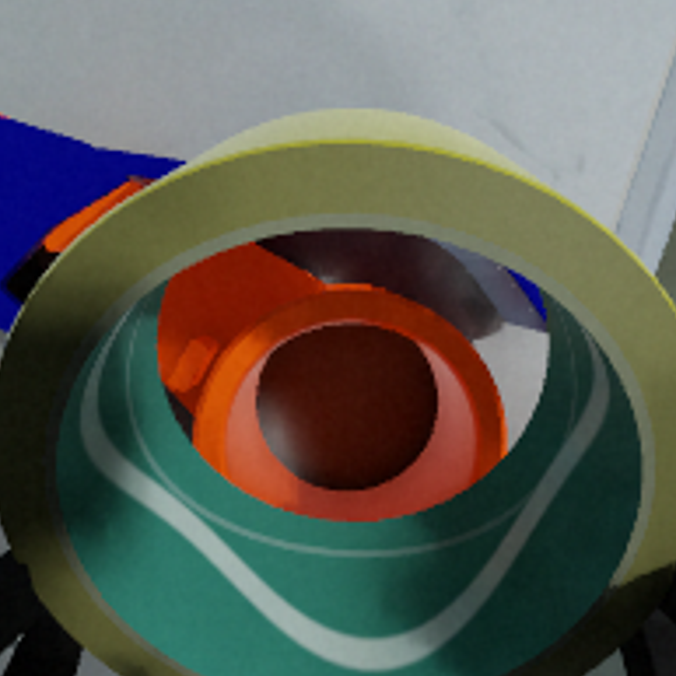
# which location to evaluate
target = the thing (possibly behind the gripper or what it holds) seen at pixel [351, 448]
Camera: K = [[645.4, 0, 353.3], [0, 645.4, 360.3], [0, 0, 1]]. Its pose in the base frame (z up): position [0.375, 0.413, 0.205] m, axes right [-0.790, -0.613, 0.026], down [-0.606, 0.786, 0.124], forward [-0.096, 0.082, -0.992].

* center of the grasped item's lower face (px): [352, 366]
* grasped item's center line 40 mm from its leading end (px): [349, 489]
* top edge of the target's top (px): [351, 290]
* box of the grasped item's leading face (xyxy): [110, 107, 596, 553]
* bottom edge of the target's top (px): [351, 597]
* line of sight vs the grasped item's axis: 25 degrees
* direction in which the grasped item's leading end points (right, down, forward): [0.01, -0.42, 0.91]
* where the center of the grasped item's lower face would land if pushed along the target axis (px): [349, 353]
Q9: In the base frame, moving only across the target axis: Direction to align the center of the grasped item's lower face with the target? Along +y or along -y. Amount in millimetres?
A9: +y, 17.7 mm
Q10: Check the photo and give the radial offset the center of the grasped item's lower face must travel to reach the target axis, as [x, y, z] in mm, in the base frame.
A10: [-14.1, 17.7, 0.0]
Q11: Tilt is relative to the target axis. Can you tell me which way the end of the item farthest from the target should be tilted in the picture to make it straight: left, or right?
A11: Right
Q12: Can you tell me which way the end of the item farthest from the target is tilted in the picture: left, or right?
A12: Left
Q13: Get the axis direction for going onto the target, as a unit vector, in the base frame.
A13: [0.00, 0.00, -1.00]
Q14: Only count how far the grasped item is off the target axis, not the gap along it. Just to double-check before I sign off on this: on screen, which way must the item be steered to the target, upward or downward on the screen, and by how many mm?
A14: Downward, 22.6 mm
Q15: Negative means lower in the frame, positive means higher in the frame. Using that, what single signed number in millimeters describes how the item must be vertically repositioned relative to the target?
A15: -22.6 mm
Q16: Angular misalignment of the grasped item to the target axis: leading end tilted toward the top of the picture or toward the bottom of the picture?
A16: up
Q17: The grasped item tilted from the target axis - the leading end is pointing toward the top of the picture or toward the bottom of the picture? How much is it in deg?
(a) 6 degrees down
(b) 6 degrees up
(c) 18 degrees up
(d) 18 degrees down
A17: c
